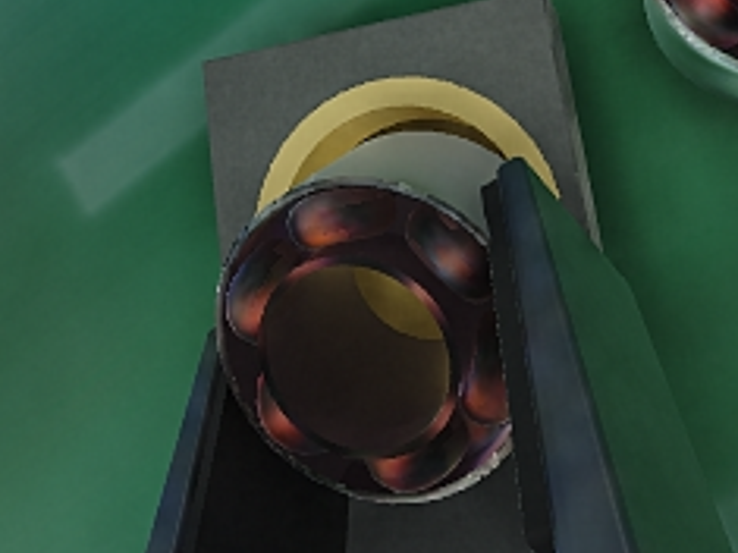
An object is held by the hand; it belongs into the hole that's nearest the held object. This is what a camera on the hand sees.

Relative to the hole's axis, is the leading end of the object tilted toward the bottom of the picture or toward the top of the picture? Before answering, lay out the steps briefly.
Leading end at (426, 264)
30 mm back along its center line: (371, 337)
If it were straight, that would be at (370, 267)
The difference has a component of 70.1 px toward the bottom of the picture
At about 7.65 px/mm, that's 70.1 / 7.65 = 9.2 mm
Its rear end leans asin(9.2 / 30) = 18° that way, so its leading end points toward the top of the picture
Answer: Up

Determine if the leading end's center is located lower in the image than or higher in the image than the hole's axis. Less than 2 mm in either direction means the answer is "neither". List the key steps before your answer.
Leading end at (426, 264), hole at (401, 235)
Gap along the axis ≈ 7.1 mm
Pushed straight in, it lands at (436, 263)
Its miss has a component of 27.7 px toward the bottom of the picture
Scale that way ≈ 5.84 px/mm
Offset = 27.7 / 5.84 = 4.7 mm
Answer: Lower
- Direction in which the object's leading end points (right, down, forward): [0.32, -0.13, 0.94]
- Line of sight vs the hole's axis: 16 deg
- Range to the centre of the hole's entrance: 16.3 cm
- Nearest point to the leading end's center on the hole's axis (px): (389, 235)
